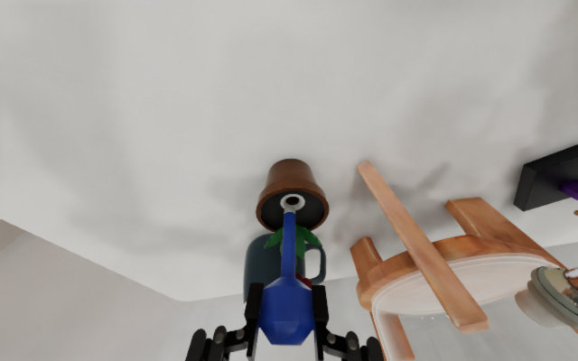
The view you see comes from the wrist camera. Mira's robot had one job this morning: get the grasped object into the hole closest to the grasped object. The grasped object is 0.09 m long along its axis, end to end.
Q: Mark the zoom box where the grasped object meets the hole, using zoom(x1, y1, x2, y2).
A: zoom(240, 150, 340, 250)
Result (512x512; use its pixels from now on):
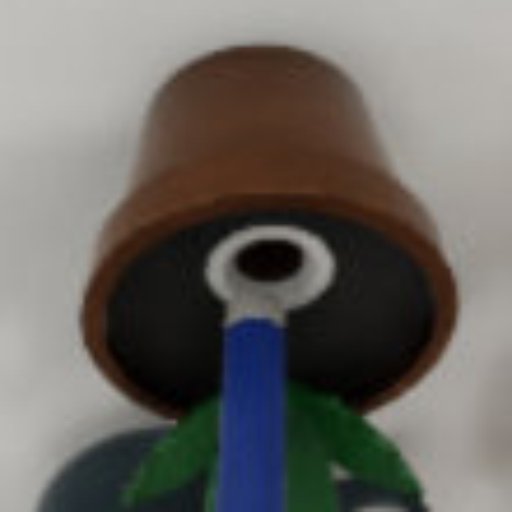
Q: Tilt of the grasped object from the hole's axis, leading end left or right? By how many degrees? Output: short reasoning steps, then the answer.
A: Leading end at (256, 301)
30 mm back along its center line: (251, 461)
If it were straight, that would be at (264, 453)
The difference has a component of 13.5 px left
At about 6.65 px/mm, that's 13.5 / 6.65 = 2.0 mm
Its tail end leans asin(2.0 / 30) = 4° that way, so its leading end points right
So: right, 4°
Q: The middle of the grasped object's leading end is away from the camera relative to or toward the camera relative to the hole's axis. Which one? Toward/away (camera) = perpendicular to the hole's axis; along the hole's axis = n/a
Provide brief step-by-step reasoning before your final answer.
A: Leading end at (256, 301), hole at (270, 270)
Gap along the axis ≈ 2.8 mm
Pushed straight in, it lands at (255, 289)
Its miss has a component of 18.3 px away from the camera
Scale that way ≈ 3.85 px/mm
Offset = 18.3 / 3.85 = 4.8 mm
So: away
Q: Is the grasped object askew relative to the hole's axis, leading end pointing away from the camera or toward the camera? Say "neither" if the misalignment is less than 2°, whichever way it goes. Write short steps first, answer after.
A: Leading end at (256, 301)
30 mm back along its center line: (251, 461)
If it were straight, that would be at (264, 453)
The difference has a component of 8.6 px away from the camera
At about 3.67 px/mm, that's 8.6 / 3.67 = 2.3 mm
Its tail end leans asin(2.3 / 30) = 4° that way, so its leading end points toward the camera
So: toward
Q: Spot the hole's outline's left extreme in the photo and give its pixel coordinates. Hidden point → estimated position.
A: (226, 273)
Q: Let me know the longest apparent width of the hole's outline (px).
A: 86 px
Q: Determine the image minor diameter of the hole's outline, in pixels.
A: 59 px
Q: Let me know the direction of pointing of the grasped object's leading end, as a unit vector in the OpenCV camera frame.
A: [0.03, -0.70, 0.71]
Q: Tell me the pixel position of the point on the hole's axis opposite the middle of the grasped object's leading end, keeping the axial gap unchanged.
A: (271, 282)
